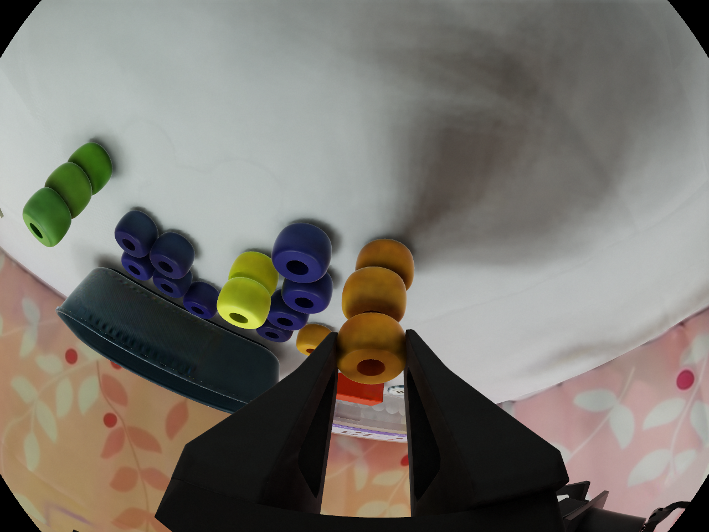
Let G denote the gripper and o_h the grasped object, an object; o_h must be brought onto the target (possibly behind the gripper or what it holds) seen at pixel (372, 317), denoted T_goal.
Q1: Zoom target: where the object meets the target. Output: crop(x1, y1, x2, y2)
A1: crop(300, 270, 440, 410)
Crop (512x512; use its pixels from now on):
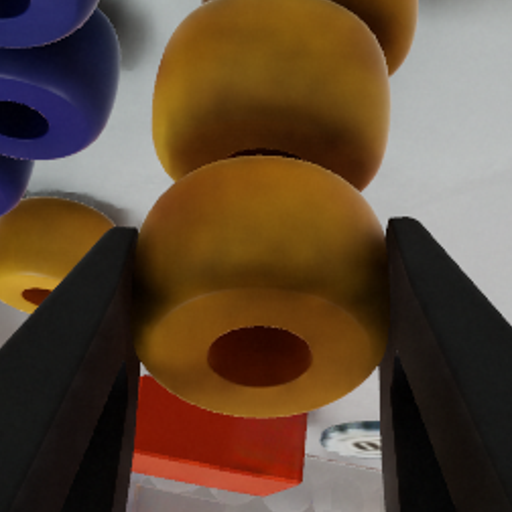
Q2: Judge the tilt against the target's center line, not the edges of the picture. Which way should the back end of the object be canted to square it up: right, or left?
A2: It should be canted left.
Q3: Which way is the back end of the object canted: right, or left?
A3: It's canted right.
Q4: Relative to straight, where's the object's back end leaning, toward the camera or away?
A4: It's leaning toward the camera.
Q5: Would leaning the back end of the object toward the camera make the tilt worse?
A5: Yes
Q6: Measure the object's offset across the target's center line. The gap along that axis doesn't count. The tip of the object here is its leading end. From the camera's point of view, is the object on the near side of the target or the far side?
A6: The far side.
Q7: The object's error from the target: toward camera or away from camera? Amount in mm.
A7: Away from camera, 2.2 mm.
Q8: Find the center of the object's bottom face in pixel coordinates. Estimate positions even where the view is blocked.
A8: [262, 229]
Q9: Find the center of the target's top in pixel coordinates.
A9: [265, 173]
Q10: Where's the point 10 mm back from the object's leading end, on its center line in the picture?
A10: [260, 295]
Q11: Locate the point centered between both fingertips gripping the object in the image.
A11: [260, 267]
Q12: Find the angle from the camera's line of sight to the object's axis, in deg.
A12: 47
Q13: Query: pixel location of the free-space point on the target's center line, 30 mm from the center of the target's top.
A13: [241, 421]
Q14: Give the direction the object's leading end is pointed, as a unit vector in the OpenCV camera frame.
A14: [0.06, -0.55, 0.84]
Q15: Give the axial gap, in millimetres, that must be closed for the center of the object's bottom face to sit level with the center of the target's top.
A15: 6.3 mm
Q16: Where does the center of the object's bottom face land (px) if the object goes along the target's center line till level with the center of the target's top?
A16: [266, 182]
